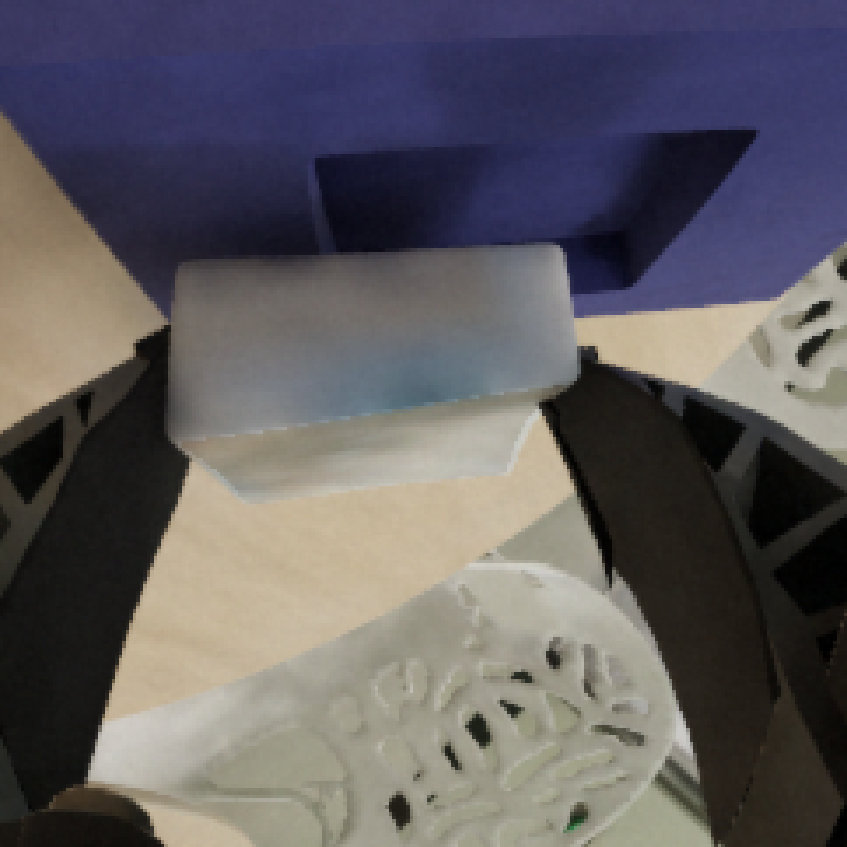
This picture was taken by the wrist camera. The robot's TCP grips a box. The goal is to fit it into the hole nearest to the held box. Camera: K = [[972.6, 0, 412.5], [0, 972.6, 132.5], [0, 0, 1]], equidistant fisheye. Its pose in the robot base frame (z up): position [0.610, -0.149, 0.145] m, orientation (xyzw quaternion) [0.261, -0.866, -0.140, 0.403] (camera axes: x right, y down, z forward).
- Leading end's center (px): (373, 329)
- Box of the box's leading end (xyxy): [169, 236, 563, 390]
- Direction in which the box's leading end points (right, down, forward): [-0.05, -0.85, 0.52]
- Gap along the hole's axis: 7.4 mm
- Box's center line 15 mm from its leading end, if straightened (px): (378, 423)
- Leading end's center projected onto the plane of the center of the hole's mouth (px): (370, 284)
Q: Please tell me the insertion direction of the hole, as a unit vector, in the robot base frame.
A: [0.00, -0.69, -0.72]
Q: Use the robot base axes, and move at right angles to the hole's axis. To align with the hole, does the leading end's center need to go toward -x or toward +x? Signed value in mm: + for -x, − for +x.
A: -4.0
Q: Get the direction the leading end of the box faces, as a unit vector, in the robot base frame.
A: [-0.09, -0.66, -0.75]
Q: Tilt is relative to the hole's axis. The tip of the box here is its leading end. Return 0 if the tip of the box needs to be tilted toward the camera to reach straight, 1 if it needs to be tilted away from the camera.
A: 0
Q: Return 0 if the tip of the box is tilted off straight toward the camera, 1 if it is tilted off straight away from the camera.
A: 1
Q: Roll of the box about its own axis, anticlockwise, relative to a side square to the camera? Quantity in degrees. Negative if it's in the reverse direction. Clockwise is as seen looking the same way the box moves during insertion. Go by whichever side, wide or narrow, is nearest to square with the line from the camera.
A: 1
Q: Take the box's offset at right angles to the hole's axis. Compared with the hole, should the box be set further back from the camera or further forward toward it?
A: Further forward
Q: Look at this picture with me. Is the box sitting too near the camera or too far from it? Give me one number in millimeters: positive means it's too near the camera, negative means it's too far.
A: -16.8 mm
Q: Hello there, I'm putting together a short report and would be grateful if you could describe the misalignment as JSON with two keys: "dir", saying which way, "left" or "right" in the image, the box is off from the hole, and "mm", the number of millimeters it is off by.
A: {"dir": "left", "mm": 21.1}
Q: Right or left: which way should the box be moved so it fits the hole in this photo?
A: right
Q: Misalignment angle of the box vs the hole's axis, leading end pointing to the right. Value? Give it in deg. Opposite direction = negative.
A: 0
